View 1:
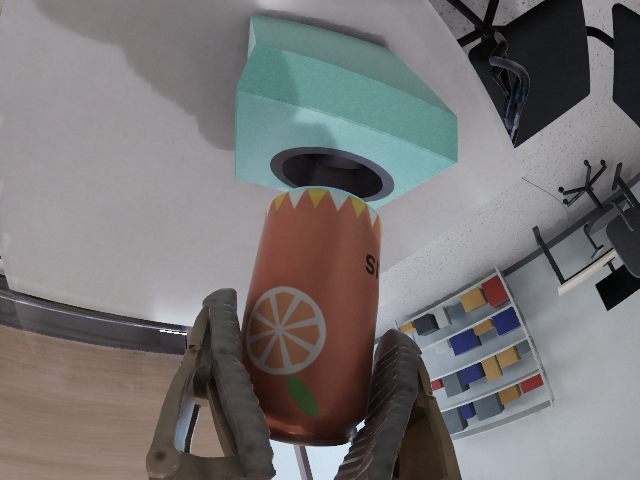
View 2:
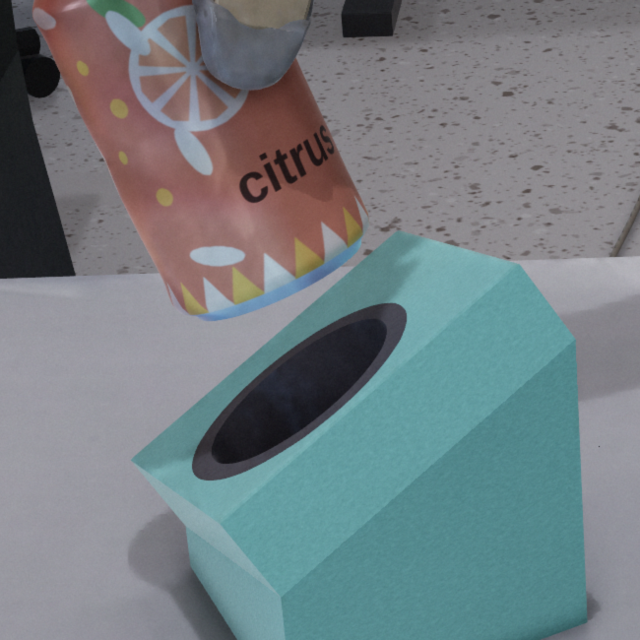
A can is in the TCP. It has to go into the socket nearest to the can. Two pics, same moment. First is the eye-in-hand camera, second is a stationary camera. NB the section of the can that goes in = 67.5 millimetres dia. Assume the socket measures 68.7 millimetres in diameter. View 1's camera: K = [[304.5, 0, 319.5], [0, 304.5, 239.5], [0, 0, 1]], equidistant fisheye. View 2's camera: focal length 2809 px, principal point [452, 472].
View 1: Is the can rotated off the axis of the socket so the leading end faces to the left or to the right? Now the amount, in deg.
Left, 3.0°
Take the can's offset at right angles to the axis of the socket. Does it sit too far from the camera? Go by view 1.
No.
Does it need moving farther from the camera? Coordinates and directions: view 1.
Yes.
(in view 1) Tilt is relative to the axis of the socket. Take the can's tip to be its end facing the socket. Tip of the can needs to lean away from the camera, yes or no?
No
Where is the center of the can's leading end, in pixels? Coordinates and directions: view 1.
[324, 212]
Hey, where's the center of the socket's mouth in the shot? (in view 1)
[331, 179]
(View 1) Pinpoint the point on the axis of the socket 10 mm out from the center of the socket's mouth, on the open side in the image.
[328, 192]
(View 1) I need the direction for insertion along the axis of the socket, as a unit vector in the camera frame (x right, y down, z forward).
[0.19, -0.96, 0.20]
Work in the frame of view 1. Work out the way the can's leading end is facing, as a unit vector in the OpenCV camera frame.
[0.13, -0.90, 0.41]
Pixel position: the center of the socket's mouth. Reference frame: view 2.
[298, 390]
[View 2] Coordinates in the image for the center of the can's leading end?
[280, 281]
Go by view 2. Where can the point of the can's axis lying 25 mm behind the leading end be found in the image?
[247, 210]
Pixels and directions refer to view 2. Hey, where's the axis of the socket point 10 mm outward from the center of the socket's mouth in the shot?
[279, 366]
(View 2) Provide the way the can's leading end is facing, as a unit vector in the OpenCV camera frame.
[0.40, 0.86, 0.31]
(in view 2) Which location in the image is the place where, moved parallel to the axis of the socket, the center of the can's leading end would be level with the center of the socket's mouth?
[336, 352]
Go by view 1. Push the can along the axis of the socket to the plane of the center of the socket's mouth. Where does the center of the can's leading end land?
[333, 167]
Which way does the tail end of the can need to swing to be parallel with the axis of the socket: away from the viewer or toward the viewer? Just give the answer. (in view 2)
Toward
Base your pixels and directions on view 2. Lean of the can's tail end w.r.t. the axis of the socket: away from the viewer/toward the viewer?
Away
